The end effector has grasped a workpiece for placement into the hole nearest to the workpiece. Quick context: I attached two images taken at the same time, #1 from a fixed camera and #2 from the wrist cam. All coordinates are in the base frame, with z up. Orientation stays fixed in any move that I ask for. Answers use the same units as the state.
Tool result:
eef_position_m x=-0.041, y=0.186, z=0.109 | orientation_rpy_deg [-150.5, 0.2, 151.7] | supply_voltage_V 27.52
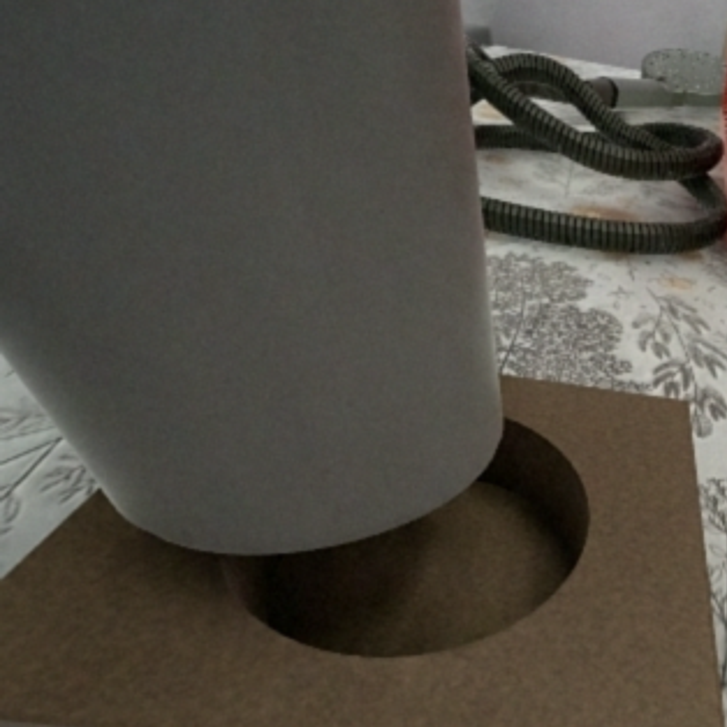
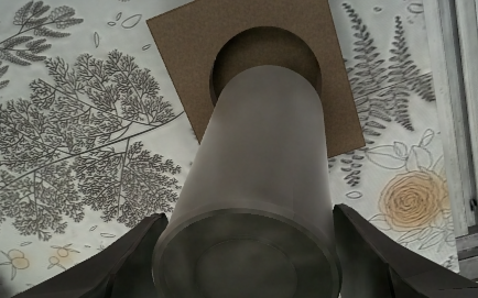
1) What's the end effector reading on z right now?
0.109
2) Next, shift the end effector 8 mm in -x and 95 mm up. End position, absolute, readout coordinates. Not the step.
x=-0.049, y=0.186, z=0.204
